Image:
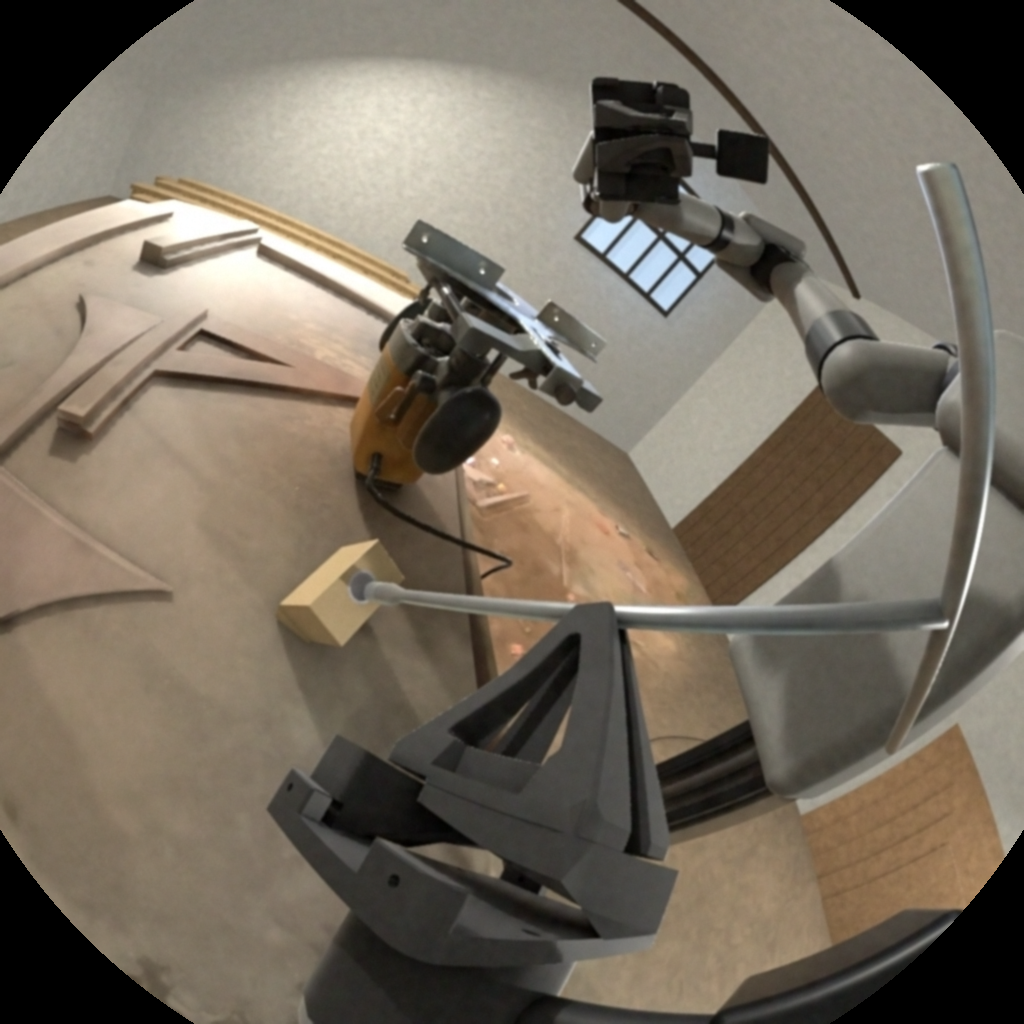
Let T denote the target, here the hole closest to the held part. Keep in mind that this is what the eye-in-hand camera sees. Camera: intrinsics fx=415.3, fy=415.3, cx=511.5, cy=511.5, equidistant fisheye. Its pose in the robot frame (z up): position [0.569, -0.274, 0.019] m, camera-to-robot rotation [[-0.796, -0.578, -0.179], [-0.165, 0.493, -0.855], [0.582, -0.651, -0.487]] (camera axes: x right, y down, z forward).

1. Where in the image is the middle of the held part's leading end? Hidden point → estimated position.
(372, 591)
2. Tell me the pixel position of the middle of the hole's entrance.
(362, 586)
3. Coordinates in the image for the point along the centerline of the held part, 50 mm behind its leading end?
(406, 594)
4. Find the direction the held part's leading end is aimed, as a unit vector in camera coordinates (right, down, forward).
[-0.68, 0.13, 0.72]
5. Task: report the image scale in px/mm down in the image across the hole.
1.4
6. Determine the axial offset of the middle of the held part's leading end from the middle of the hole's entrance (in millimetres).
2.3 mm
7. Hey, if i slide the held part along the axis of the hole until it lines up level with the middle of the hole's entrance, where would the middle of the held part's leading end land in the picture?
(370, 591)
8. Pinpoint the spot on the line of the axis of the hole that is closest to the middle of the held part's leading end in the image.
(364, 586)
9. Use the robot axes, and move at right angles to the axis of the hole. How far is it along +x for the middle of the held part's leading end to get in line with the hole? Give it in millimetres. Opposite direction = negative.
6.7
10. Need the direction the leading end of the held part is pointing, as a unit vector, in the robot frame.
[0.34, -0.44, -0.83]
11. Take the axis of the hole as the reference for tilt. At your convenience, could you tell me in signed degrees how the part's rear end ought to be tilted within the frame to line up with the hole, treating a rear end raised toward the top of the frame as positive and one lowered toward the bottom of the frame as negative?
+3°
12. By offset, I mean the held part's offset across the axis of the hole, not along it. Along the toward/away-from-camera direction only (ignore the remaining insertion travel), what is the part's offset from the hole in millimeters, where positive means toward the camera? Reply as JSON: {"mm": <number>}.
{"mm": -6.5}
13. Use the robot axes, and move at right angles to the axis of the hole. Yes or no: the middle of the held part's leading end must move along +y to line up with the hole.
Yes
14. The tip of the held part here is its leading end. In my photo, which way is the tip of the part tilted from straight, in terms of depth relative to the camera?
Away from the camera
